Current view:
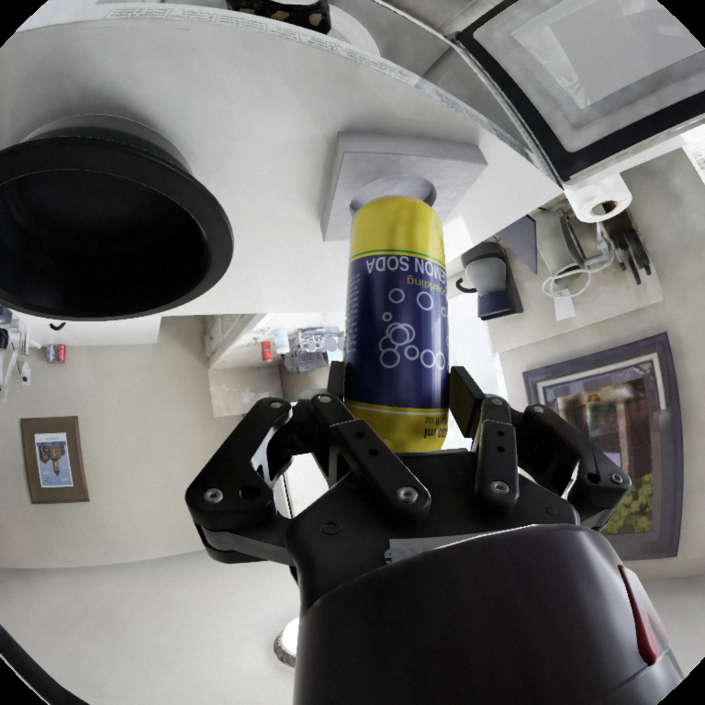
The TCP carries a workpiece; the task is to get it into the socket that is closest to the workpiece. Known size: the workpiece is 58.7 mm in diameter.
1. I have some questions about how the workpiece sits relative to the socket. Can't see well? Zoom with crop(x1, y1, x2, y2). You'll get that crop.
crop(210, 30, 610, 430)
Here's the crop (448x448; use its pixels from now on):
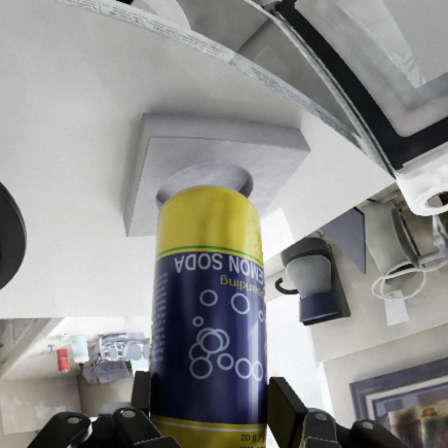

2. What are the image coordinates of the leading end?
[208, 211]

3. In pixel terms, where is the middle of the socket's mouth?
[205, 194]

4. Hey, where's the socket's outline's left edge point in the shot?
[157, 208]

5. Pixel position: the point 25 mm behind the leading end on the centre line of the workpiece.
[209, 247]

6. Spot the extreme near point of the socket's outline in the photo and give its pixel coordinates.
[196, 164]

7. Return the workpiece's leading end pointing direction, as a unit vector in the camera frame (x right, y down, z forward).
[0.05, -0.98, 0.21]

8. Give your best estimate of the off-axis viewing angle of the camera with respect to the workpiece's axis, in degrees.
54

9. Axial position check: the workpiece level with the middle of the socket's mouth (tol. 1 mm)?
no

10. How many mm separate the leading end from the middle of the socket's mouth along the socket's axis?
18.8 mm

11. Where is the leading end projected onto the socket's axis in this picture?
[212, 218]

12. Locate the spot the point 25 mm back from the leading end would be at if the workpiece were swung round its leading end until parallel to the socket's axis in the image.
[219, 247]

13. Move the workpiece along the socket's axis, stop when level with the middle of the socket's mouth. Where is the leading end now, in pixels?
[201, 186]

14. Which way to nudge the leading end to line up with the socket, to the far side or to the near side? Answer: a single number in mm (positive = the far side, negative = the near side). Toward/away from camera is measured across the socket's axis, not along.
9.8

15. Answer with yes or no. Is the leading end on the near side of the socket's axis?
yes

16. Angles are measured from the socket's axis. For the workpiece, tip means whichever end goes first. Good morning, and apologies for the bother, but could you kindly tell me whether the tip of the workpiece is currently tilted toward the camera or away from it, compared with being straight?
Away

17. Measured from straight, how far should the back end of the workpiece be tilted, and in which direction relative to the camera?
5°, away from the camera

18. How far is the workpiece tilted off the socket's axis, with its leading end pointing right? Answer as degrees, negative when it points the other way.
12

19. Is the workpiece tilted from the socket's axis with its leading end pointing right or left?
right

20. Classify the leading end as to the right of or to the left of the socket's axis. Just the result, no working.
left

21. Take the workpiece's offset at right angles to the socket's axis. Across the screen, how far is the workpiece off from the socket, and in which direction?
1.0 mm to the left
